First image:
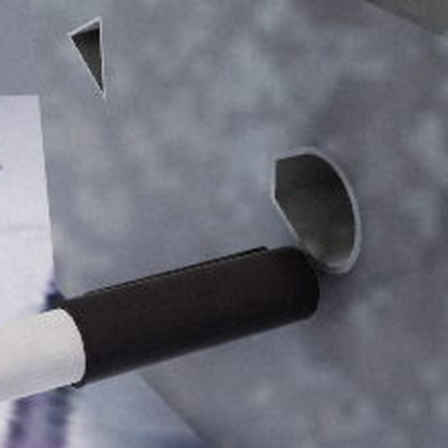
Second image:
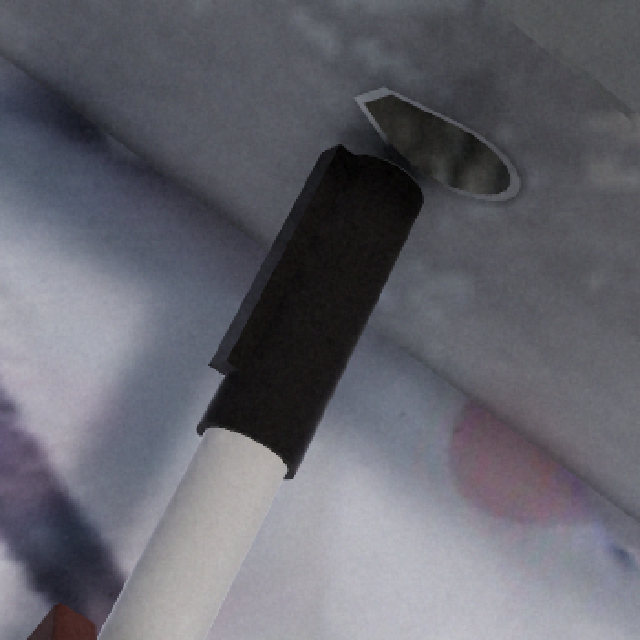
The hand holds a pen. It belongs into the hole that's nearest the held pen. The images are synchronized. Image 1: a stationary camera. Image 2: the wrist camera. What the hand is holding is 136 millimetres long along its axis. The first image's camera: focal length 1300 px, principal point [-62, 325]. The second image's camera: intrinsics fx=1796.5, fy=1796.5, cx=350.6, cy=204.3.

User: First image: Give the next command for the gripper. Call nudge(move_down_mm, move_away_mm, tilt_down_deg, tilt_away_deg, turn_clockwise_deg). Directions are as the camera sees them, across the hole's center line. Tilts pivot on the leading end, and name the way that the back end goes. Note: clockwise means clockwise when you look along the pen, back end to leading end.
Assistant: nudge(-7.9, -6.8, 4, 4, 0)
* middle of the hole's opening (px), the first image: [313, 206]
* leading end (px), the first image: [295, 277]
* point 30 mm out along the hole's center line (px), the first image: [103, 278]
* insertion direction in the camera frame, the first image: [0.92, -0.31, 0.24]
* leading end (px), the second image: [377, 172]
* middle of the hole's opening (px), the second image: [438, 147]
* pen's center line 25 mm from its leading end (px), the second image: [277, 369]
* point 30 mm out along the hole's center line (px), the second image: [298, 395]
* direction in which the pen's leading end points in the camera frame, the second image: [0.41, -0.81, 0.43]
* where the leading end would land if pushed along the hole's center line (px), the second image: [386, 157]
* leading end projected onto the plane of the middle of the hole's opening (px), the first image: [308, 273]
